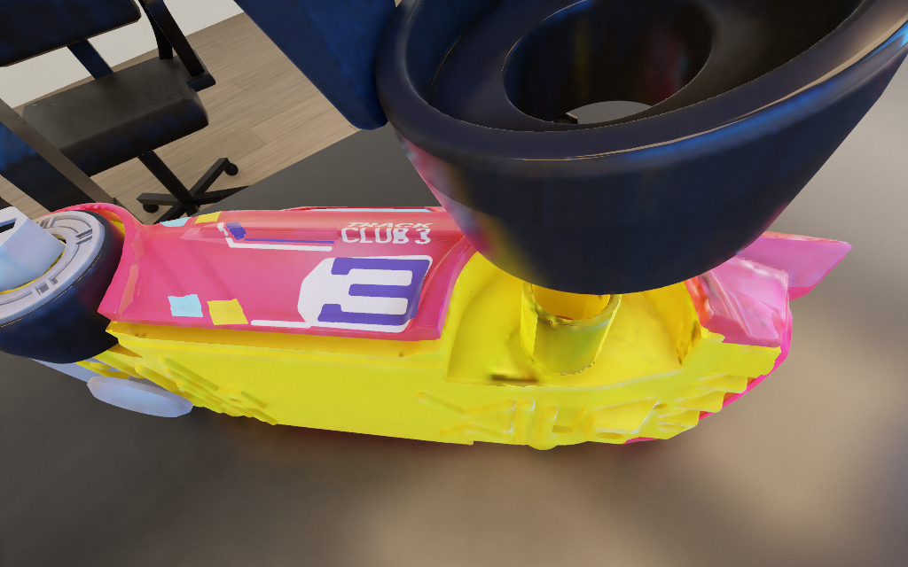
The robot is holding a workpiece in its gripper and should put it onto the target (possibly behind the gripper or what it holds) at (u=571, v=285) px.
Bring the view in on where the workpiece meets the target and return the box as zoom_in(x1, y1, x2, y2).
zoom_in(270, 7, 830, 567)
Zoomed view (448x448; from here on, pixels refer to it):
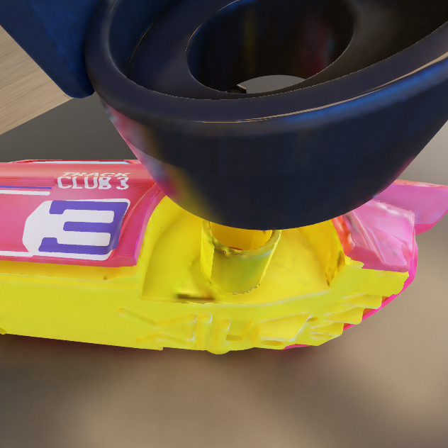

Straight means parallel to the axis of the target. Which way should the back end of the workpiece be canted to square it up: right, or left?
It should be canted right.

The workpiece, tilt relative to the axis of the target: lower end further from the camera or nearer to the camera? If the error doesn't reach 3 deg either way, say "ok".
further

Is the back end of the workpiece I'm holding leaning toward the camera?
Yes.
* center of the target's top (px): (241, 222)
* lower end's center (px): (263, 119)
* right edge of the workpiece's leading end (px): (423, 118)
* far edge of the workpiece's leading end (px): (278, 38)
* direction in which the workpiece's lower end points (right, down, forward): [0.32, 0.47, 0.83]
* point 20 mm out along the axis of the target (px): (253, 167)
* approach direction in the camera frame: [0.12, 0.57, 0.81]
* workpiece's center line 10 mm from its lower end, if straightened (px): (276, 63)
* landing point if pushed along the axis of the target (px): (241, 222)
